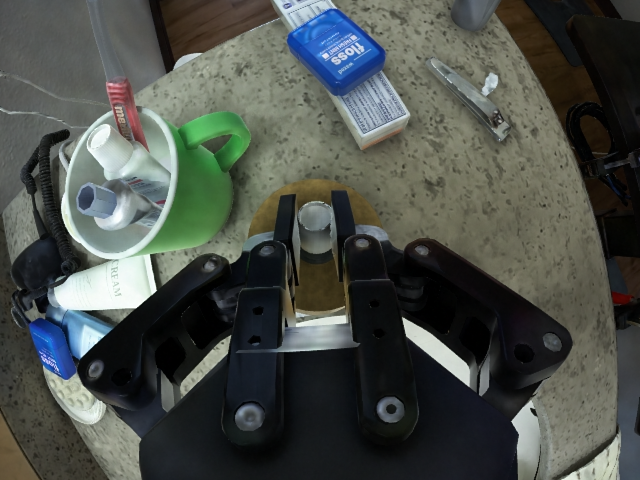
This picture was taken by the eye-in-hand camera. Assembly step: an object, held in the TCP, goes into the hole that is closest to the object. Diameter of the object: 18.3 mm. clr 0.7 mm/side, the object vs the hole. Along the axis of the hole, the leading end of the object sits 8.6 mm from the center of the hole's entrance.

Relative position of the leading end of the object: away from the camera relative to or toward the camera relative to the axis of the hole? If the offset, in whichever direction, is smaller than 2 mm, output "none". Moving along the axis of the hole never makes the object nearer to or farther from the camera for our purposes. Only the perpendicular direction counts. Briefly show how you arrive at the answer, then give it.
Leading end at [317, 236], hole at [316, 240]
Gap along the axis ≈ 8.6 mm
Pushed straight in, it lands at [316, 242]
Its miss has a component of 1.4 px toward the camera
Scale that way ≈ 1.95 px/mm
Offset = 1.4 / 1.95 = 0.7 mm
Answer: none
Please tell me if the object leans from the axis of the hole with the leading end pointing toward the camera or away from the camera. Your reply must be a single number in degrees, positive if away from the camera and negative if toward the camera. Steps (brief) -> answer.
If it were straight, the object would be seen about 18° from end-on
It's seen about 27° from end-on
Its rear end leans 27 - 18 = 9° away from the camera, so its leading end points toward the camera
Answer: -9
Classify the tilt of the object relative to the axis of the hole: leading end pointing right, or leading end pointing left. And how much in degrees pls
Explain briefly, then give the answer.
Leading end at [317, 236]
10 mm back along its center line: [316, 226]
If it were straight, that would be at [318, 229]
The difference has a component of 2.2 px left
At about 2.29 px/mm, that's 2.2 / 2.29 = 1.0 mm
Its rear end leans asin(1.0 / 10) = 6° that way, so its leading end points right
Answer: 6° right
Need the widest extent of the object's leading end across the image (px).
39
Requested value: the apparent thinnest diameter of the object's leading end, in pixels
35
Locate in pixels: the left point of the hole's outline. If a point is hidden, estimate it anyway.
[296, 238]
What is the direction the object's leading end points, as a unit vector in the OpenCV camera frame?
[0.04, 0.44, 0.89]
